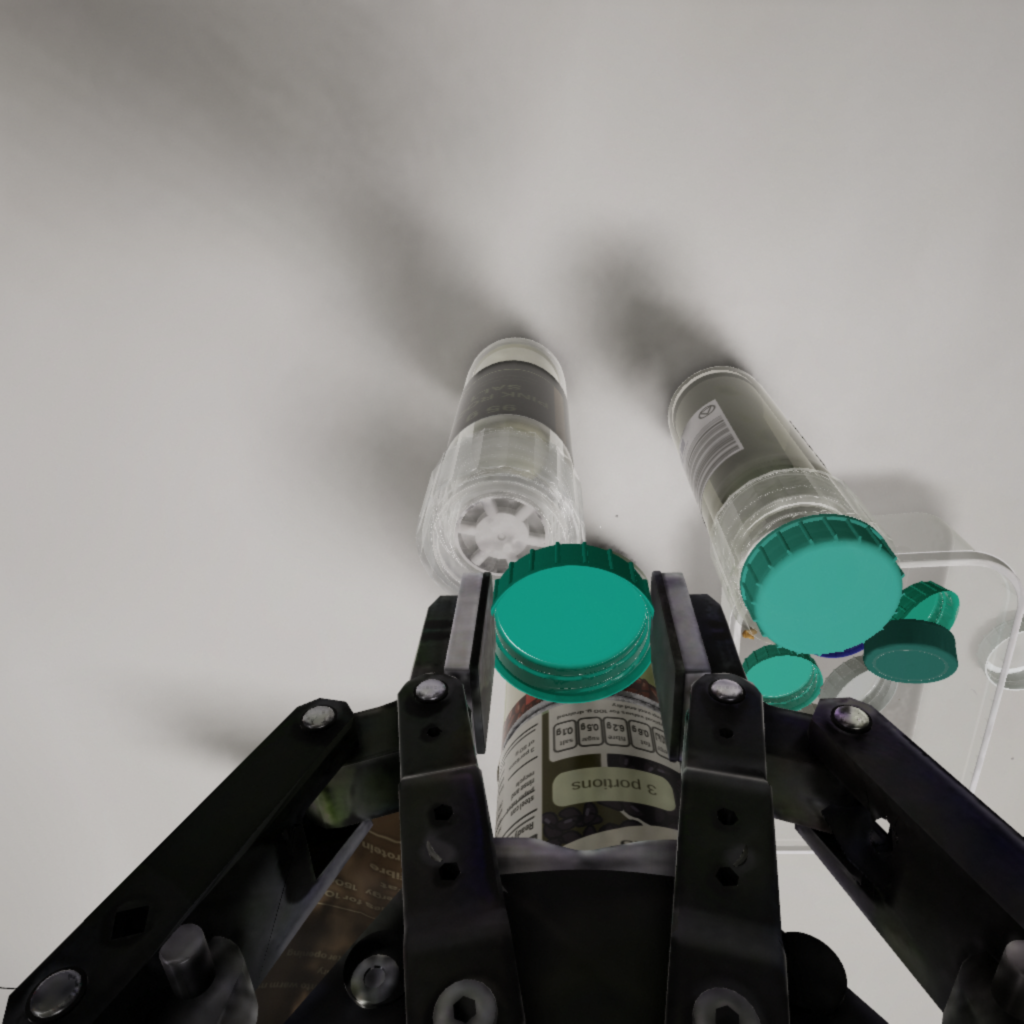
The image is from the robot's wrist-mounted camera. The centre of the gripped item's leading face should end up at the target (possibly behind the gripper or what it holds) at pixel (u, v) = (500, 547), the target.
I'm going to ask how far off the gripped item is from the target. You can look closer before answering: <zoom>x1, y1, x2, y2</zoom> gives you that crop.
<zoom>330, 270, 830, 770</zoom>
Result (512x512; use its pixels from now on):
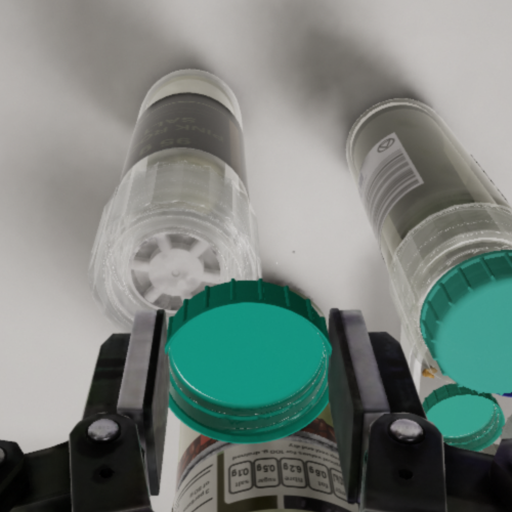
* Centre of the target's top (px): (174, 284)
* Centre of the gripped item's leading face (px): (245, 344)

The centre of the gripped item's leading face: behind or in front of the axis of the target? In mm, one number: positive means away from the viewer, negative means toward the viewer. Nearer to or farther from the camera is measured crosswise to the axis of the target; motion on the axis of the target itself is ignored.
0
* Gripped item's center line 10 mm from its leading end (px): (246, 372)
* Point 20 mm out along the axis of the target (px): (170, 328)
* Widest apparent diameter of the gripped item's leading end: 167 px
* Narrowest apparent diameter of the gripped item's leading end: 133 px
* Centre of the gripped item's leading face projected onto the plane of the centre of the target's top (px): (242, 287)

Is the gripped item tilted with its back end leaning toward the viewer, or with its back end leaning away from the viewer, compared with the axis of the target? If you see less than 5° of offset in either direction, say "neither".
neither
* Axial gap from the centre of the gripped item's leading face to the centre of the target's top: 25 mm
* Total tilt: 1°
